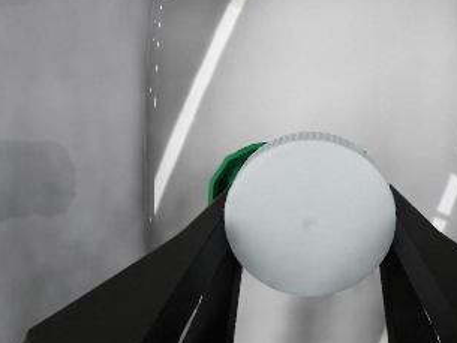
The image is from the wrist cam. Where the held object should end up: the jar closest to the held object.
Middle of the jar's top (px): (264,202)
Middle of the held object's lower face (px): (310,211)
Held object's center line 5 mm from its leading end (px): (310,218)
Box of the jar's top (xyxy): [207, 143, 323, 258]
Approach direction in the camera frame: [0.00, 0.12, 0.99]
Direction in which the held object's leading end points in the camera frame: [0.01, -0.12, 0.99]

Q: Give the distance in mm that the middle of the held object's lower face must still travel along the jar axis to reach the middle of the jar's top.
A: Hard to tell from nearly end-on: about 12 to 25 mm. A side view would settle it.
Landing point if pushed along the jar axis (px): (310,203)
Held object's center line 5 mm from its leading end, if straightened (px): (310,213)

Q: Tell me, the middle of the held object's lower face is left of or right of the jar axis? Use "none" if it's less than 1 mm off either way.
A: Right

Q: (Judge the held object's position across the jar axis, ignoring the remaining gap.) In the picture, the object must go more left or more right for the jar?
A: More left

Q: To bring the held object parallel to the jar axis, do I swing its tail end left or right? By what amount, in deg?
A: 0°

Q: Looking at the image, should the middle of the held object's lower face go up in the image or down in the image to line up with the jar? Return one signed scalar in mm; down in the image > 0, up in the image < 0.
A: 0

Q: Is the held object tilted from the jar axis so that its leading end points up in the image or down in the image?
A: Up

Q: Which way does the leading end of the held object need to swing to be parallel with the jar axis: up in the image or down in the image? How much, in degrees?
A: 14° down
